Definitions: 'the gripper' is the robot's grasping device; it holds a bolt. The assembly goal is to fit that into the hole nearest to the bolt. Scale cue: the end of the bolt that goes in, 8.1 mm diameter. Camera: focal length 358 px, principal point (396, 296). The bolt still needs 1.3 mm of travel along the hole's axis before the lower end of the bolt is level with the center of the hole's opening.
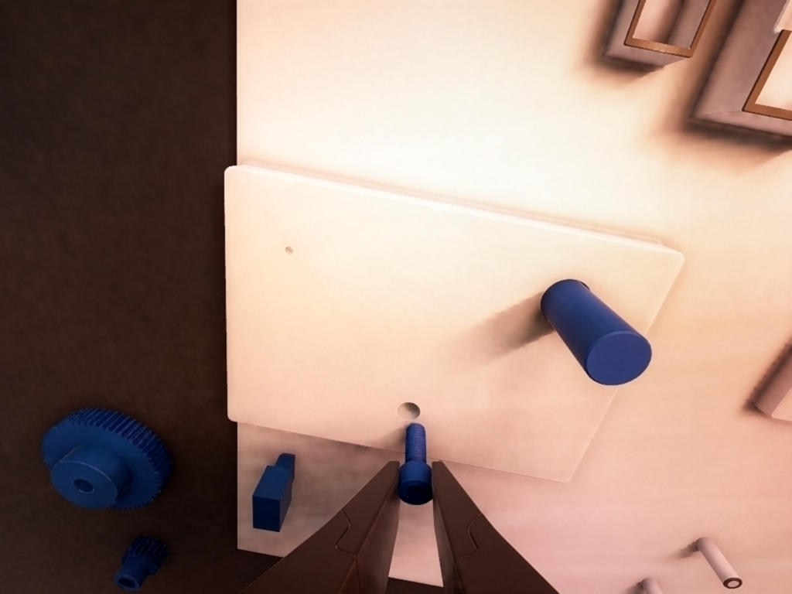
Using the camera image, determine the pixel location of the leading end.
(415, 430)
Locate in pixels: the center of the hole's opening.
(408, 411)
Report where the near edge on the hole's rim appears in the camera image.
(409, 402)
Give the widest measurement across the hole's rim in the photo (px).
22 px
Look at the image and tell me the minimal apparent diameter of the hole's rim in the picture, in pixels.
17 px
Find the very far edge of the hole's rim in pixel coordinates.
(408, 420)
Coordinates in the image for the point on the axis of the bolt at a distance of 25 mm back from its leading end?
(415, 484)
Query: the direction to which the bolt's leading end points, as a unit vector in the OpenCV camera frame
[0.05, -0.40, 0.91]
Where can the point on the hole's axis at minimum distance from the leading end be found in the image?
(408, 413)
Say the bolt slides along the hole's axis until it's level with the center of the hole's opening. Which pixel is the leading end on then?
(415, 428)
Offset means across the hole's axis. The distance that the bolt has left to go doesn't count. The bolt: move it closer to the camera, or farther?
Closer
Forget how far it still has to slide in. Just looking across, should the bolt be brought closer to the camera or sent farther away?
closer
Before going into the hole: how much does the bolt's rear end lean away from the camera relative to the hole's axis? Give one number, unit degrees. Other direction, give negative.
1
